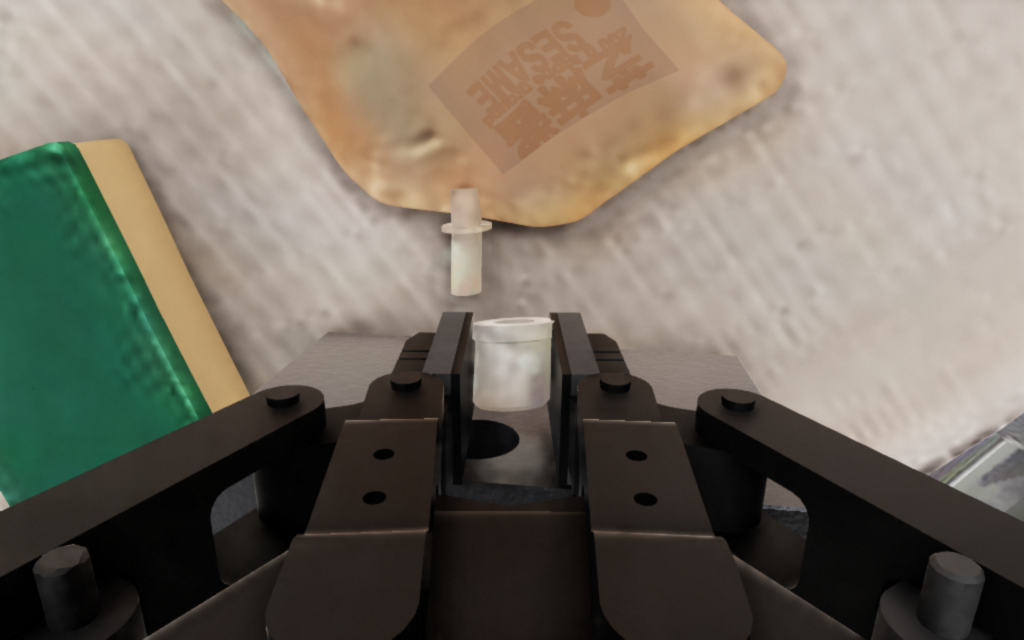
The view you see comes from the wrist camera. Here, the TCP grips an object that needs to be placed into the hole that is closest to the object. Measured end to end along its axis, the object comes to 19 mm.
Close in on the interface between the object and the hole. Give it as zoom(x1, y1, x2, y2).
zoom(390, 310, 660, 580)
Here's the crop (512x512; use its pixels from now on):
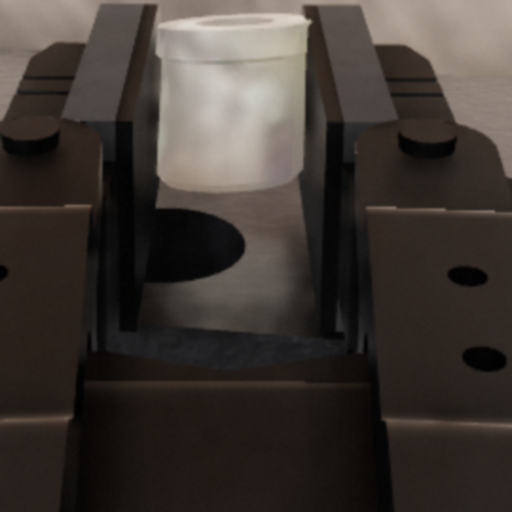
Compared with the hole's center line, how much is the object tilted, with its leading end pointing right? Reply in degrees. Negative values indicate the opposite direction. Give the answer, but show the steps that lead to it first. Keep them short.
Leading end at (226, 182)
10 mm back along its center line: (230, 94)
If it were straight, that would be at (229, 99)
The difference has a component of 1.6 px right
At about 8.96 px/mm, that's 1.6 / 8.96 = 0.2 mm
Its rear end leans asin(0.2 / 10) = 1° that way, so its leading end points left
=> -1
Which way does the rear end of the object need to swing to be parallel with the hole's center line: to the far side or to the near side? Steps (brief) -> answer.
Leading end at (226, 182)
10 mm back along its center line: (230, 94)
If it were straight, that would be at (229, 99)
The difference has a component of 6.3 px to the far side
At about 3.06 px/mm, that's 6.3 / 3.06 = 2.1 mm
Its rear end leans asin(2.1 / 10) = 12° that way, so its leading end points to the near side
=> Near side
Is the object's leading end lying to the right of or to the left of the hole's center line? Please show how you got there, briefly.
Leading end at (226, 182), hole at (163, 243)
Gap along the axis ≈ 6.2 mm
Pushed straight in, it lands at (225, 232)
Its miss has a component of 61.8 px right
Scale that way ≈ 8.84 px/mm
Offset = 61.8 / 8.84 = 7.0 mm
=> Right
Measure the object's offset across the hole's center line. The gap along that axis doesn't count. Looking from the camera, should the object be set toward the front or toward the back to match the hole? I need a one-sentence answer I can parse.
It should be set toward the front.
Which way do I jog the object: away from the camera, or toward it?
toward
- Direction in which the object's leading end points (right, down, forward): [-0.04, 1.00, 0.08]
